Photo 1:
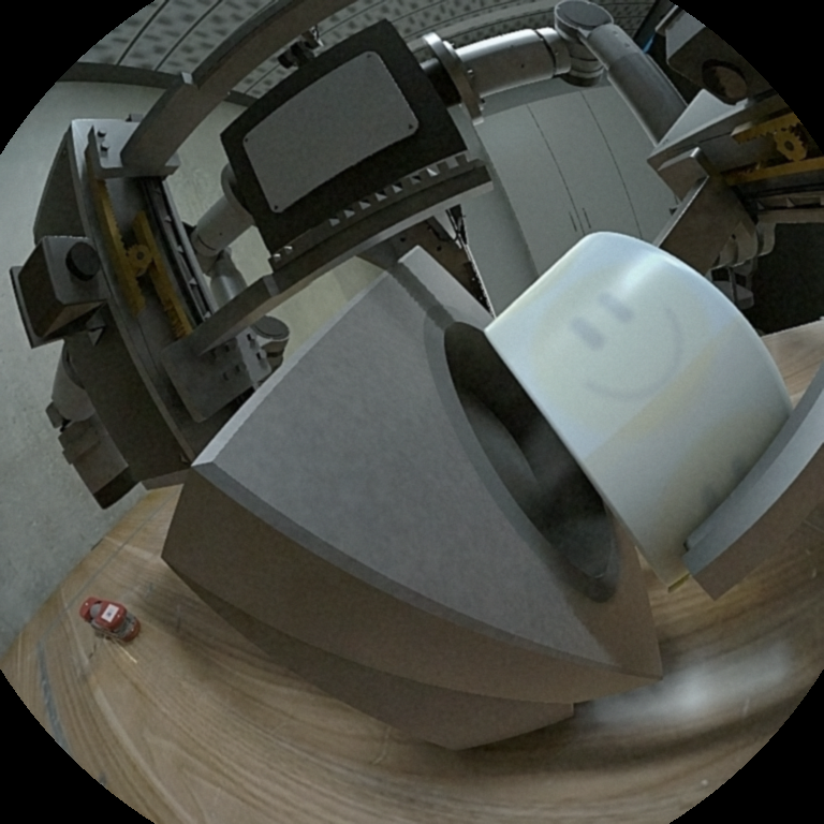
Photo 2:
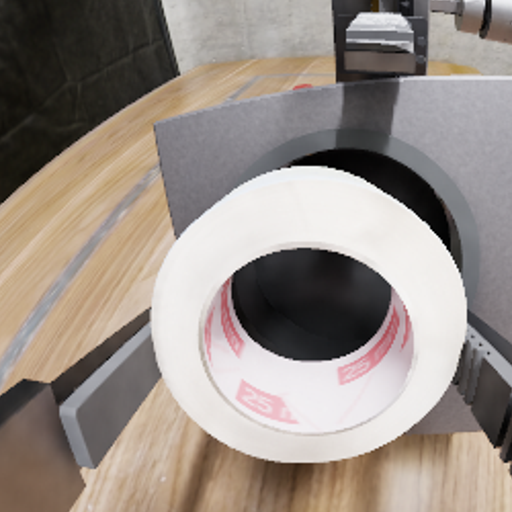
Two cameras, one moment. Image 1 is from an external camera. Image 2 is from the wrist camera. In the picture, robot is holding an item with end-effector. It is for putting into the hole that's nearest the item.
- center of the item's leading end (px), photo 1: (584, 456)
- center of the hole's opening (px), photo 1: (544, 437)
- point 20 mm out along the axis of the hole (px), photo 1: (615, 389)
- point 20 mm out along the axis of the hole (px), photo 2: (333, 302)
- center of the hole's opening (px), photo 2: (342, 271)
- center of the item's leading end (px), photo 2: (306, 292)
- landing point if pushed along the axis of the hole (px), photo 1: (557, 472)
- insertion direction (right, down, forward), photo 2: [0.20, -0.40, 0.90]

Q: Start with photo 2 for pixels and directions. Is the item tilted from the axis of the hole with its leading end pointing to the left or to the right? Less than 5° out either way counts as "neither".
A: left
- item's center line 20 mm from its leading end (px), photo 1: (655, 396)

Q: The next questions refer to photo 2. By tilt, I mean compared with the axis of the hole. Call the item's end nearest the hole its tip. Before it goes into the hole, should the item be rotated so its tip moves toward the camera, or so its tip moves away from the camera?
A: It should be rotated so its tip moves toward the camera.

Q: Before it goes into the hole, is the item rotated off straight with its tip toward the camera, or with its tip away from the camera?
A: It's rotated with its tip away from the camera.
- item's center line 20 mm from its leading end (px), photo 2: (305, 329)
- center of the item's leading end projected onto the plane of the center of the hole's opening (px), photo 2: (310, 282)
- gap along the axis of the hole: 0.0070 m

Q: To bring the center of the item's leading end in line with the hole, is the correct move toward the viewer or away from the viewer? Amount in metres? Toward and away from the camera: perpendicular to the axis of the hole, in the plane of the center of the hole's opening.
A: 0.0066 m toward

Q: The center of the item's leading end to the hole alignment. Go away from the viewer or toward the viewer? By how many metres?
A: 0.0066 m toward
